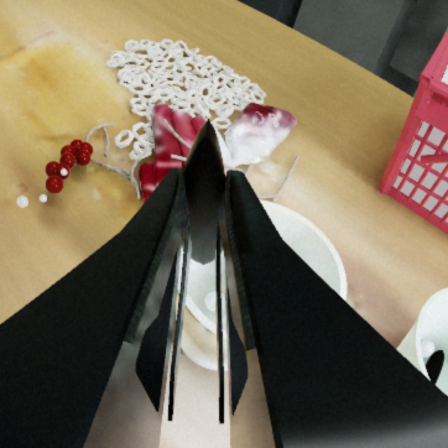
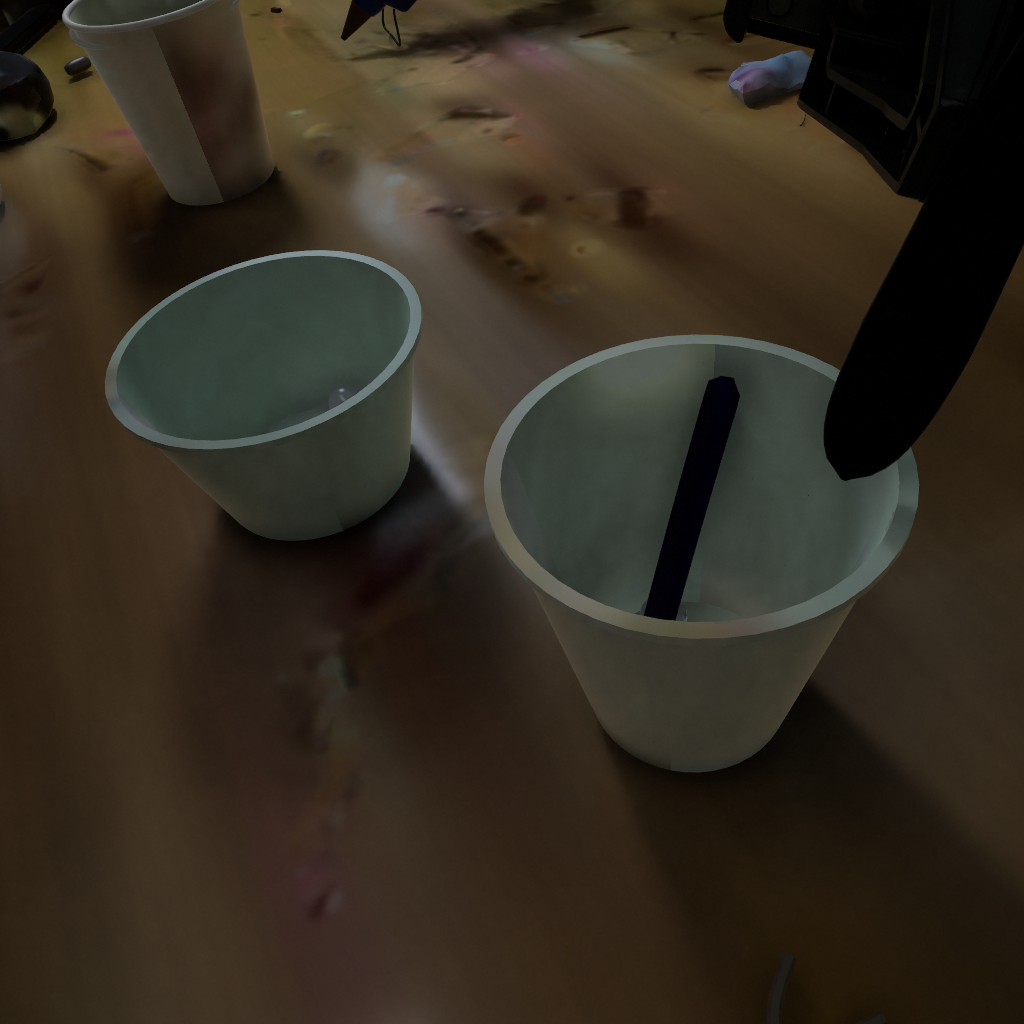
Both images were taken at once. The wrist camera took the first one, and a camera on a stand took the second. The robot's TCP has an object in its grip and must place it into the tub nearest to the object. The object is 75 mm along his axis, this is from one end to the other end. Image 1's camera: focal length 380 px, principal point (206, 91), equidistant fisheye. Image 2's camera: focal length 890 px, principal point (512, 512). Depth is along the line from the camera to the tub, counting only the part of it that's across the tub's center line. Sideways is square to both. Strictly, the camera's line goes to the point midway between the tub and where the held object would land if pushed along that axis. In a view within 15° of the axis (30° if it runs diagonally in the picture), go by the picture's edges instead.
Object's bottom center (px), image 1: (203, 257)
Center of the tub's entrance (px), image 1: (264, 266)
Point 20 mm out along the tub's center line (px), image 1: (282, 237)
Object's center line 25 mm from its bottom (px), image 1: (203, 229)
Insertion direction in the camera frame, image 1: [-0.23, 0.83, 0.51]
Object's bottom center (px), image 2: (846, 471)
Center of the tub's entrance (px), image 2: (691, 462)
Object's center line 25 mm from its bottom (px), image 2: (912, 339)
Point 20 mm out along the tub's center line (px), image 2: (694, 373)
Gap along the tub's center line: 2.8 mm
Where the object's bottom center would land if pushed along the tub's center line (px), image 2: (843, 483)
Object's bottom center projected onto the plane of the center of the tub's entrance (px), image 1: (201, 261)

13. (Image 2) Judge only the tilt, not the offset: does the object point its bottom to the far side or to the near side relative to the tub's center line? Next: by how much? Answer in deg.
11° to the near side

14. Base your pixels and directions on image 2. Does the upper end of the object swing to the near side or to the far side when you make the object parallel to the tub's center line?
Near side

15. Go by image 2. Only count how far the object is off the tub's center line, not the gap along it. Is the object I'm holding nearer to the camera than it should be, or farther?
It's nearer than it should be.

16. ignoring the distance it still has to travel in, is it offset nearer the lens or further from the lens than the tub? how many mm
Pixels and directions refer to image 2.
nearer the lens, 1.6 mm

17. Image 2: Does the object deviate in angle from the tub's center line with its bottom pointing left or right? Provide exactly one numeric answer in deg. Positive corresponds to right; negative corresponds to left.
-14
